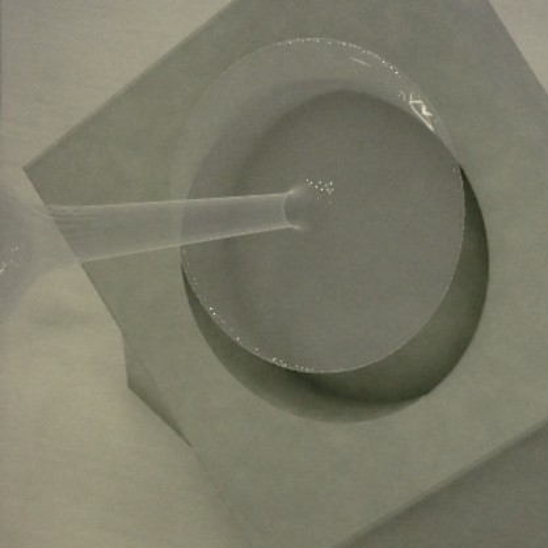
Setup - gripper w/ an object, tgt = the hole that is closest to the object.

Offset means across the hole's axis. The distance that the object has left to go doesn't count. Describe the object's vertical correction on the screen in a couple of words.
Move it down
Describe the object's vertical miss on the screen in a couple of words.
Too far up
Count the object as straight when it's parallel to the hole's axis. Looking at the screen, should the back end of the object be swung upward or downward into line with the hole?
downward
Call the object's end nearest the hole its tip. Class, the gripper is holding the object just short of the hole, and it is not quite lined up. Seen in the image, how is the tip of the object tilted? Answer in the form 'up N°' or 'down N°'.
down 2°
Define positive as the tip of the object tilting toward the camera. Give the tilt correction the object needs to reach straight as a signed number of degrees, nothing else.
-4
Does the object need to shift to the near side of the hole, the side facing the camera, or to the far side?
far
